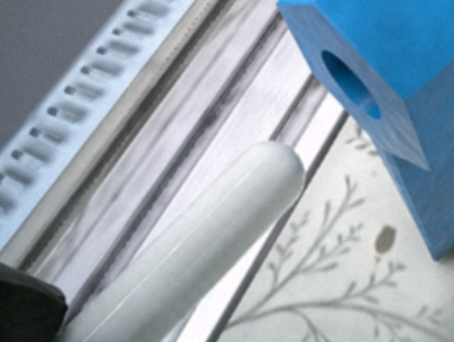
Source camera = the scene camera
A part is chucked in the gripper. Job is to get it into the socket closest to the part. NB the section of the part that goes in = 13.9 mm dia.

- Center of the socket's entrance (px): [350, 85]
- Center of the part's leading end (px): [294, 150]
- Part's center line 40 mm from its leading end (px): [140, 308]
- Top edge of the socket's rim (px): [321, 51]
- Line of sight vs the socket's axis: 77°
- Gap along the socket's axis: 16.3 mm
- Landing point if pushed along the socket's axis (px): [359, 95]
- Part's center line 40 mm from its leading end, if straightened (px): [122, 297]
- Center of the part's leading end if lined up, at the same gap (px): [285, 139]

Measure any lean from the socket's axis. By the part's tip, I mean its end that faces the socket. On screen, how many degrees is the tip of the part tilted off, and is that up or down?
5°, up

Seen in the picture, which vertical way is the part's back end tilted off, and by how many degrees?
Down, 5°

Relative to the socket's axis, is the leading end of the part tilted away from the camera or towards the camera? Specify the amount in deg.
Towards, 6°

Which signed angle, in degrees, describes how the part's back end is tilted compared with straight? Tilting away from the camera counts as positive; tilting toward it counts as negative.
+6°
